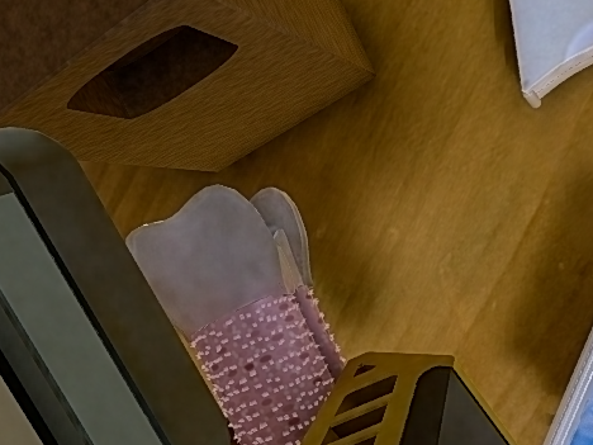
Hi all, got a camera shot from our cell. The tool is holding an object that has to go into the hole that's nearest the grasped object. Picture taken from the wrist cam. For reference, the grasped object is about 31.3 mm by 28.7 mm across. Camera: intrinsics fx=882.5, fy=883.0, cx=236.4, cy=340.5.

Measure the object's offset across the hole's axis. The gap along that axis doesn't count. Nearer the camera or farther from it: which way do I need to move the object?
Nearer the camera.

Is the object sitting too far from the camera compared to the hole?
Yes

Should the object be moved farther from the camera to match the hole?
No

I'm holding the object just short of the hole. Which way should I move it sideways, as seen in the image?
Right.

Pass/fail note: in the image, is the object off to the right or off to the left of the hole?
Off to the left
